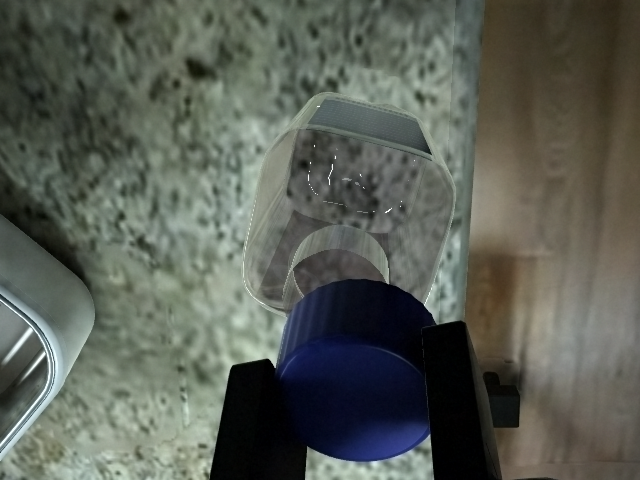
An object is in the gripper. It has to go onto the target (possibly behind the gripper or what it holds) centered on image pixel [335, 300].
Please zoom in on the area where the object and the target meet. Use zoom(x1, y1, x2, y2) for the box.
zoom(230, 140, 560, 470)
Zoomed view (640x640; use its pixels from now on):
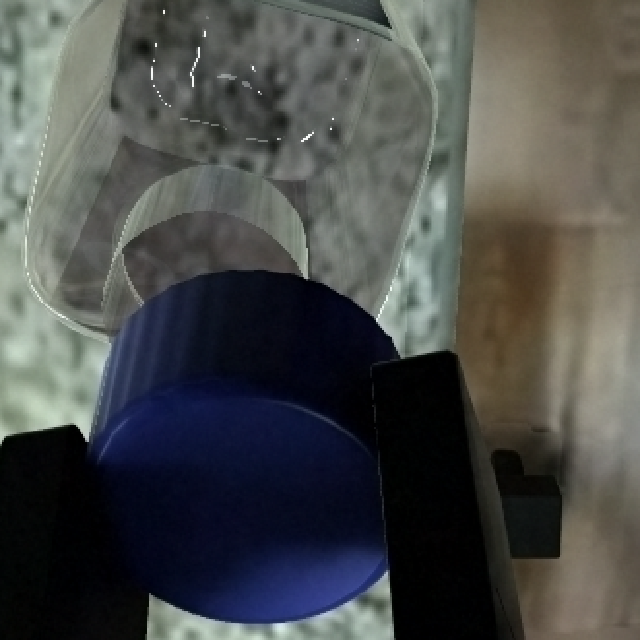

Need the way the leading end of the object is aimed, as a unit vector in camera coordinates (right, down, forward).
[0.10, -0.49, 0.86]

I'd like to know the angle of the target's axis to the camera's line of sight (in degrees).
23°

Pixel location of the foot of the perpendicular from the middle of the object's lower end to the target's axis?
(189,418)

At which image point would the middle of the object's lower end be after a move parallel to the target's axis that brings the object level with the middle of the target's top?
(258,292)

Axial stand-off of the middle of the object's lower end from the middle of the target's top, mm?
28 mm

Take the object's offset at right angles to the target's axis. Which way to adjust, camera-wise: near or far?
Far.

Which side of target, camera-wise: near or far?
Near.

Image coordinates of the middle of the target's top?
(204,311)

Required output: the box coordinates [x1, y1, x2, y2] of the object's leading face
[101, 268, 409, 512]

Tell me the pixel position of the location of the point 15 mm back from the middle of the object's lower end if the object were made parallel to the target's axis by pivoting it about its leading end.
(250,473)

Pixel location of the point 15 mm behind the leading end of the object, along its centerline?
(245,501)

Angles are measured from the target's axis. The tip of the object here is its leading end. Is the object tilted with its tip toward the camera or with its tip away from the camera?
It's tilted 12° with its tip toward the camera.

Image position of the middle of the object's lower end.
(254,397)

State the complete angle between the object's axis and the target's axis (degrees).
12°
